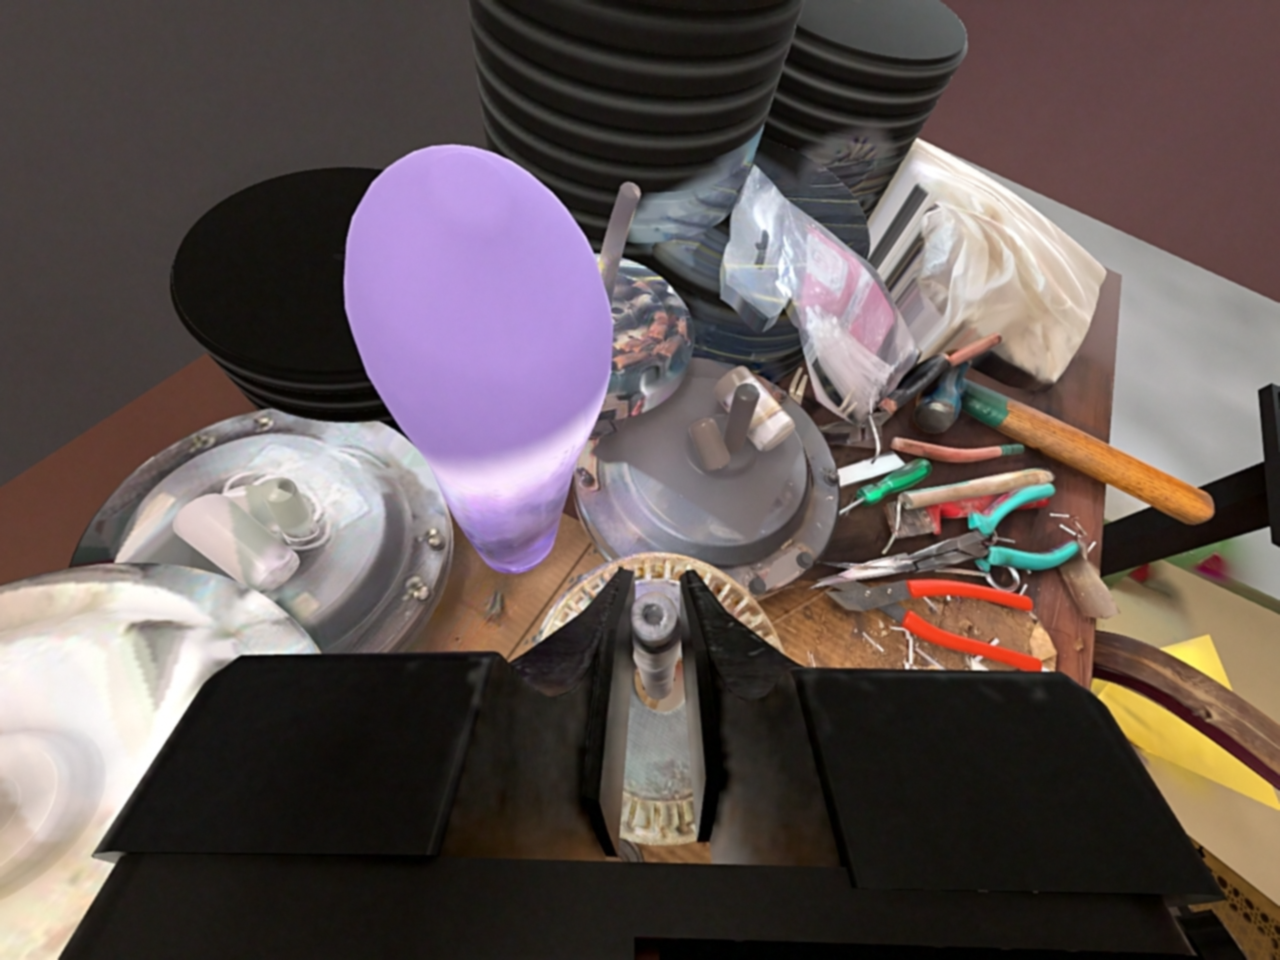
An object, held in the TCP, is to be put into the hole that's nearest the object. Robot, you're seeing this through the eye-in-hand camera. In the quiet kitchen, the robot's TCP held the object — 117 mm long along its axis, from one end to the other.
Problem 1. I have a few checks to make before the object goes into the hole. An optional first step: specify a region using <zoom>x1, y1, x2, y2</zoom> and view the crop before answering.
<zoom>580, 590, 730, 740</zoom>
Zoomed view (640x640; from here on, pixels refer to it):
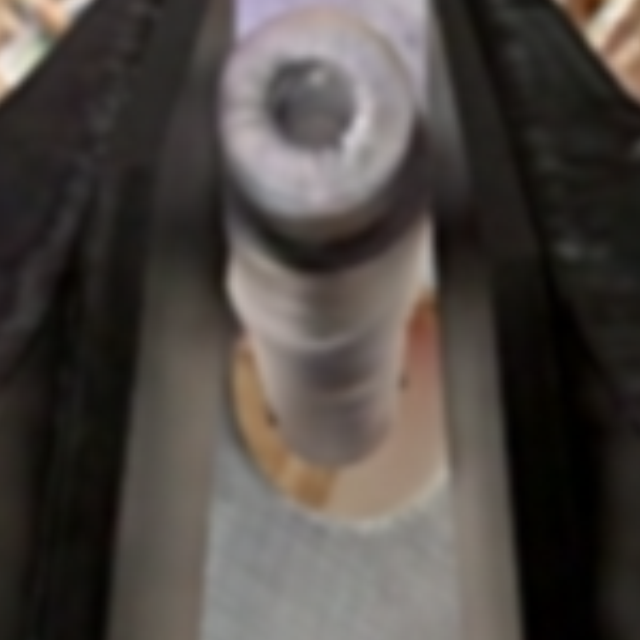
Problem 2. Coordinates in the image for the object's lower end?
(332, 399)
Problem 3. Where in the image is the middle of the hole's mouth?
(356, 385)
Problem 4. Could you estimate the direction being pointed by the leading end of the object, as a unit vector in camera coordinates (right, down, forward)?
[0.04, 0.51, 0.86]
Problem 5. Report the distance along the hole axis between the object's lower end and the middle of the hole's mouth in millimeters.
Hard to tell when looking along the axis: roughly 0 to 15 mm. A look from the side would settle it.
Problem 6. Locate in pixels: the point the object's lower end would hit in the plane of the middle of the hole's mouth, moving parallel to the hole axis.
(325, 403)
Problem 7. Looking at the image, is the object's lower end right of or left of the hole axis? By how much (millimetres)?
left, 3.5 mm
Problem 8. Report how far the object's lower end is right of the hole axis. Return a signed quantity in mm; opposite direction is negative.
-3.5
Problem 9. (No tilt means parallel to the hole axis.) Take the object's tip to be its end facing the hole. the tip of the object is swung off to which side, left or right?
right
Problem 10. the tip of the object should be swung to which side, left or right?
left
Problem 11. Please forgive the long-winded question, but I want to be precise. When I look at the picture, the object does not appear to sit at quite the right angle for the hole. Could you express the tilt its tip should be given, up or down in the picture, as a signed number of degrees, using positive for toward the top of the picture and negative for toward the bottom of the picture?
+3°
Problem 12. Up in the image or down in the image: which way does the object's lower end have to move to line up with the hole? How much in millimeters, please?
up, 1.9 mm
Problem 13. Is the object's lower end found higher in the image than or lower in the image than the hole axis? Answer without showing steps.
lower
